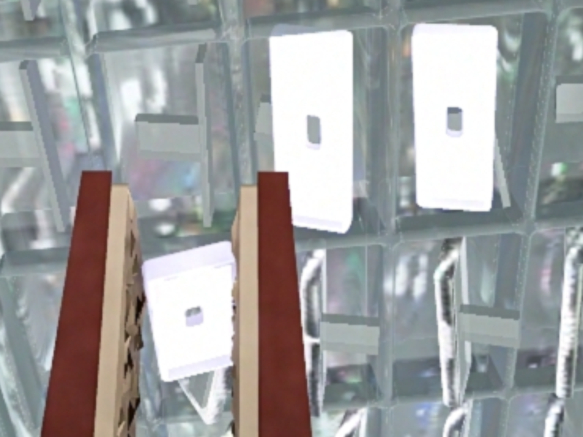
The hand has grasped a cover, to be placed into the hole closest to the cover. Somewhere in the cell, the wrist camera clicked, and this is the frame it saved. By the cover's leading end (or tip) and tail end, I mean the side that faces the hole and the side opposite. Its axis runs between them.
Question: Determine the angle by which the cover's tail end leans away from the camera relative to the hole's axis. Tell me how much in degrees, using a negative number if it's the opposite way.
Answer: 19

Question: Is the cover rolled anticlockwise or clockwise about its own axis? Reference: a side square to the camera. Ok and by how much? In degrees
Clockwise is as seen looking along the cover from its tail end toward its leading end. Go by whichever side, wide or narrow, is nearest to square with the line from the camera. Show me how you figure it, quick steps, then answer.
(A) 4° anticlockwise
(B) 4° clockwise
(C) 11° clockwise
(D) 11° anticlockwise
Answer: Across its leading end, its midline runs from (149, 317) to (233, 296)
Square to the camera, that would run from (149, 318) to (233, 294)
So it's rolled about 4° clockwise
=> B

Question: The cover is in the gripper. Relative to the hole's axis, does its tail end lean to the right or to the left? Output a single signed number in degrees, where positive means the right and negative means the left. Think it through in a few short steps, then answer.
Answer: Leading end at (191, 306)
10 mm back along its center line: (209, 372)
If it were straight, that would be at (193, 361)
The difference has a component of 16.5 px to the right
At about 7.47 px/mm, that's 16.5 / 7.47 = 2.2 mm
Its tail end leans asin(2.2 / 10) = 13° that way, so its leading end points to the left
=> 13

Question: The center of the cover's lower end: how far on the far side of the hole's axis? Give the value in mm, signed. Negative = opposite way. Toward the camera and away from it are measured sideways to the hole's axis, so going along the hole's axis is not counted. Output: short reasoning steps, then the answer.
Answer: Leading end at (191, 306), hole at (170, 158)
Gap along the axis ≈ 29.8 mm
Pushed straight in, it lands at (186, 168)
Its miss has a component of 10.1 px further from the camera
Scale that way ≈ 4.91 px/mm
Offset = 10.1 / 4.91 = 2.1 mm
=> 2.1
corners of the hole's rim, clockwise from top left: (82, 56), (228, 42), (247, 247), (121, 258)
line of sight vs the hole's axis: 40°
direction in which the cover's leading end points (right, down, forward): [-0.25, -0.85, 0.47]
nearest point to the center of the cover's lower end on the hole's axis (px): (173, 296)
